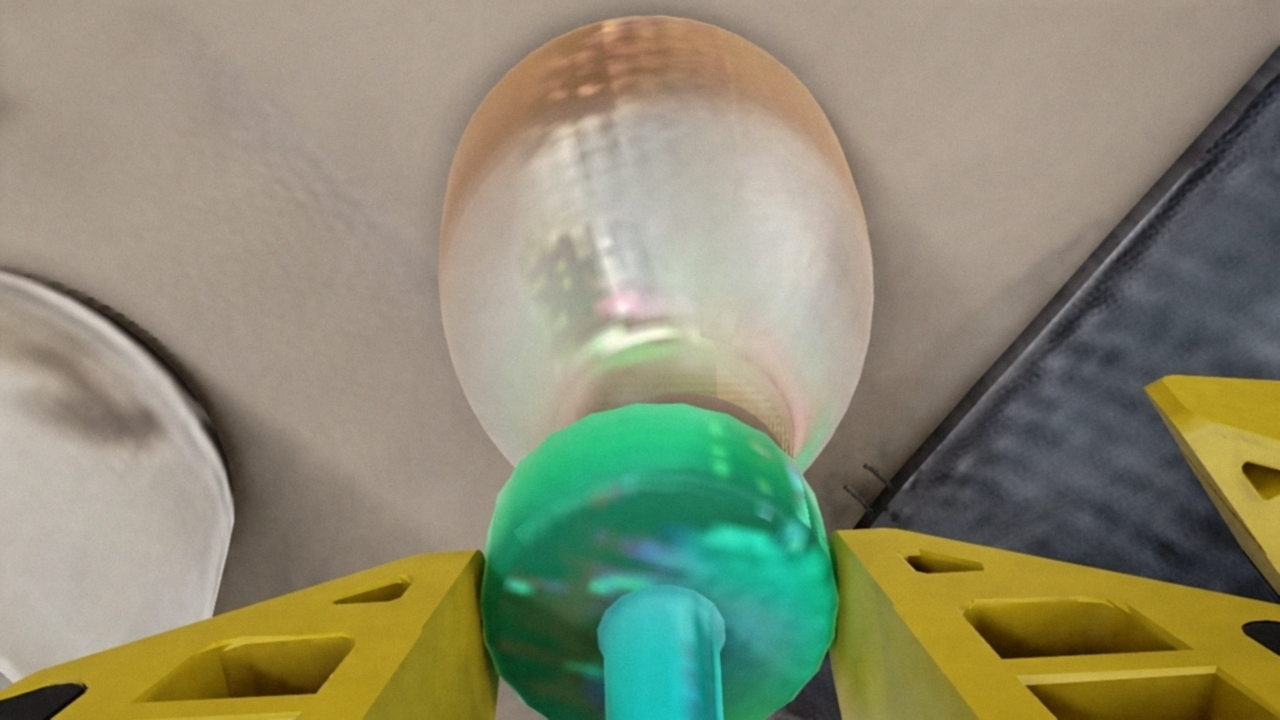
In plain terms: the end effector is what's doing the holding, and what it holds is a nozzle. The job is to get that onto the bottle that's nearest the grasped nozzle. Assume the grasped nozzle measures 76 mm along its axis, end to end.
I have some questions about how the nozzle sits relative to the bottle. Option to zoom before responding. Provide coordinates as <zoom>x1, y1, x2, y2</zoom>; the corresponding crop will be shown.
<zoom>430, 120, 1030, 720</zoom>
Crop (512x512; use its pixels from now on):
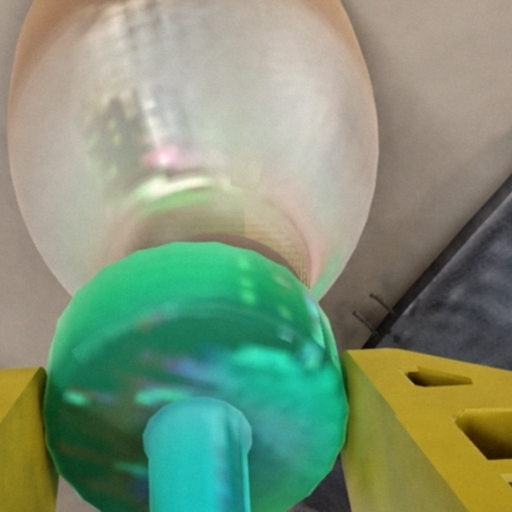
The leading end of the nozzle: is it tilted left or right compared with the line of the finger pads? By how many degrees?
Left, 1°
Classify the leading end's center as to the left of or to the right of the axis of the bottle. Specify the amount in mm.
Left, 3 mm
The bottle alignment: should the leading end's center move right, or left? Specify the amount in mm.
Right, 3 mm
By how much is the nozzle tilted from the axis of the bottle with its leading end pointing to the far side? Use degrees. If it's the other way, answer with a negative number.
1
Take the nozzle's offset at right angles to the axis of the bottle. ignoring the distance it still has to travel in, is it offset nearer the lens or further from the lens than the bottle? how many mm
nearer the lens, 3 mm
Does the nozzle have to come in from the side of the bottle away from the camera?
No
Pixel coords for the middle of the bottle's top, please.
(212, 315)
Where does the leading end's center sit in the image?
(192, 360)
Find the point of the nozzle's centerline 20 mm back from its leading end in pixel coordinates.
(200, 490)
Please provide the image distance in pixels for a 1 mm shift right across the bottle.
7.9
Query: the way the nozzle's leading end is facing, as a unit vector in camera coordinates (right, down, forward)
[-0.03, -0.46, 0.89]
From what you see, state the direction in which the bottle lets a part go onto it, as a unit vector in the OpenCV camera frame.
[-0.03, -0.47, 0.88]
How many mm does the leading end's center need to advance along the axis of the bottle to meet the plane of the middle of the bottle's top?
12 mm
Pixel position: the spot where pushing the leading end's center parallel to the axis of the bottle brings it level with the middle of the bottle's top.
(187, 299)
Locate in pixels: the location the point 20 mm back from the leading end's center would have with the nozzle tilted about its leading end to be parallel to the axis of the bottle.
(202, 492)
